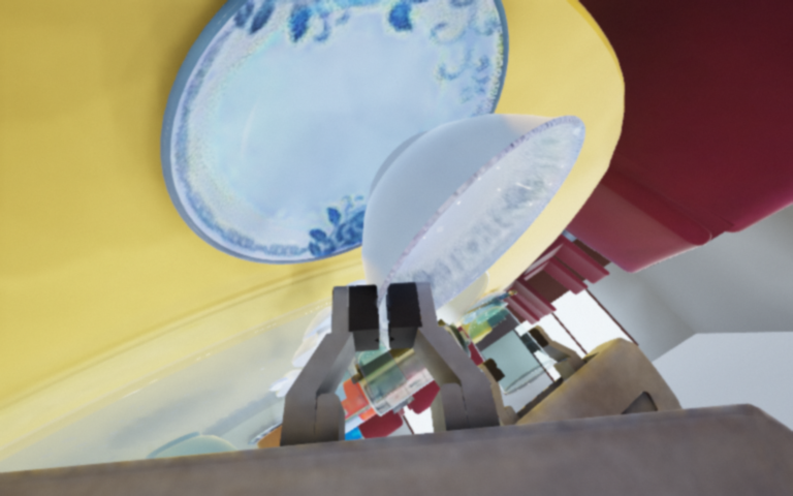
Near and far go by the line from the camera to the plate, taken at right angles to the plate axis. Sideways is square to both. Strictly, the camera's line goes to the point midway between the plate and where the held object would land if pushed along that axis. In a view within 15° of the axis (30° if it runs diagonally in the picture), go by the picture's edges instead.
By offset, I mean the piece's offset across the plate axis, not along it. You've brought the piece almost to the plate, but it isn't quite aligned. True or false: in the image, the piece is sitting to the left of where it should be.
False

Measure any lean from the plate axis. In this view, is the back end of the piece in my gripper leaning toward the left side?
No

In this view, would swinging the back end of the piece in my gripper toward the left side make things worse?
No

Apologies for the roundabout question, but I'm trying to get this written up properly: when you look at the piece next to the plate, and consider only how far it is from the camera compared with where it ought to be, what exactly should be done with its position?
Move it closer to the camera

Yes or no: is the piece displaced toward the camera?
No

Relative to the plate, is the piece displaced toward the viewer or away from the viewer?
Away from the viewer
